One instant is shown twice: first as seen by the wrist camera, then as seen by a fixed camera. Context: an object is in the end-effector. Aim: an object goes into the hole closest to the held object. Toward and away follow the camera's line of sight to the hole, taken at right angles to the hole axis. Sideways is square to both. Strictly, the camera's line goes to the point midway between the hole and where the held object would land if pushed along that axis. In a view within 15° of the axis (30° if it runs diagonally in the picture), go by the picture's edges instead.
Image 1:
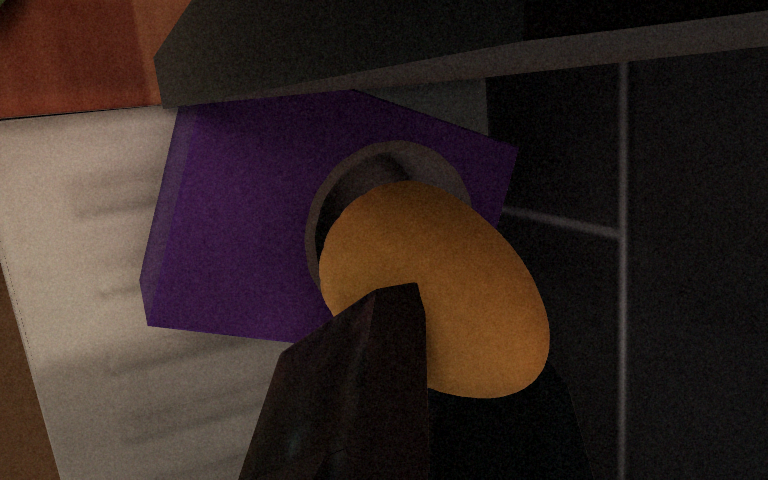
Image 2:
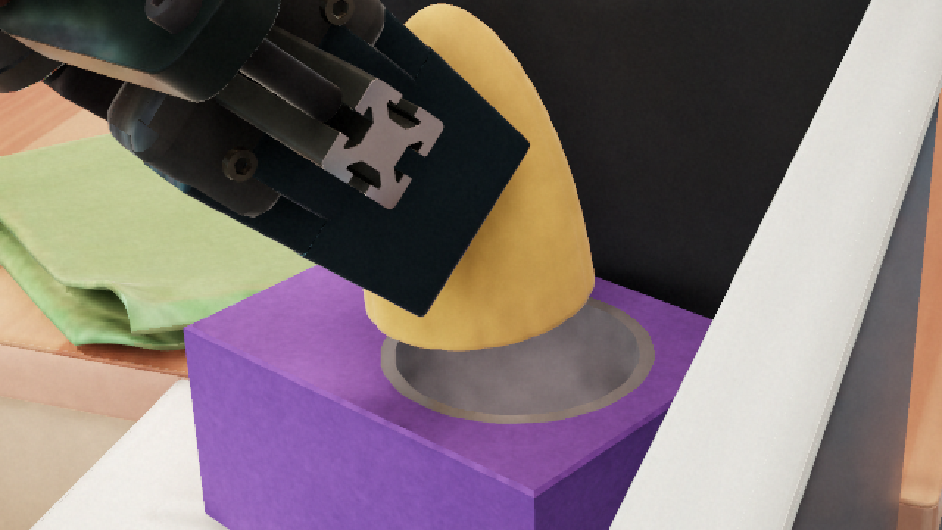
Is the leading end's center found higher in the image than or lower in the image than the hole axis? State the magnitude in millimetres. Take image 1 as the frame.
4.7 mm lower
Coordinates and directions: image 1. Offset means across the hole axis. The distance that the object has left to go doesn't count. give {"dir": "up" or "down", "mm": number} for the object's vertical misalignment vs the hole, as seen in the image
{"dir": "down", "mm": 4.7}
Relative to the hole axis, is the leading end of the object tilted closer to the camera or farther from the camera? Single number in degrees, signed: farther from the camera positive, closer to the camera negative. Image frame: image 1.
1
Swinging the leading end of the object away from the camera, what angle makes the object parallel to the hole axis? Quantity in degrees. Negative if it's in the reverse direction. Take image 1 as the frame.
-1
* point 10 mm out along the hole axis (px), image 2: (515, 289)
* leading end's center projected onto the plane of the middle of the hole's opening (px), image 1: (377, 252)
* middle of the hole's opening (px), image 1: (394, 235)
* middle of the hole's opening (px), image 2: (517, 351)
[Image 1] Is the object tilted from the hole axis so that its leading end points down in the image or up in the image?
up
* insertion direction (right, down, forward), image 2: [0.03, 0.89, 0.45]
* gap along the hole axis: 10.4 mm
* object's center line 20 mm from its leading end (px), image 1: (447, 301)
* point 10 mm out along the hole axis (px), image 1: (417, 244)
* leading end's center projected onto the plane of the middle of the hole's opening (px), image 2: (482, 355)
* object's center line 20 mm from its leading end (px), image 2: (462, 165)
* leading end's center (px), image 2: (480, 291)
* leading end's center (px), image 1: (399, 263)
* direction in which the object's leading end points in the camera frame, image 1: [-0.36, -0.27, 0.89]
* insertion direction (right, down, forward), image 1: [-0.42, -0.19, 0.89]
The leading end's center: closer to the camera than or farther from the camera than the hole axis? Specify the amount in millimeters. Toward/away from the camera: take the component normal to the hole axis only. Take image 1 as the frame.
2.1 mm closer
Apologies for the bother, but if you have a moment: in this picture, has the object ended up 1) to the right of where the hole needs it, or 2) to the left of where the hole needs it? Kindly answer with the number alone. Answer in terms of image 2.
2
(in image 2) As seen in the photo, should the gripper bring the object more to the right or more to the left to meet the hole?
It should bring it more to the right.
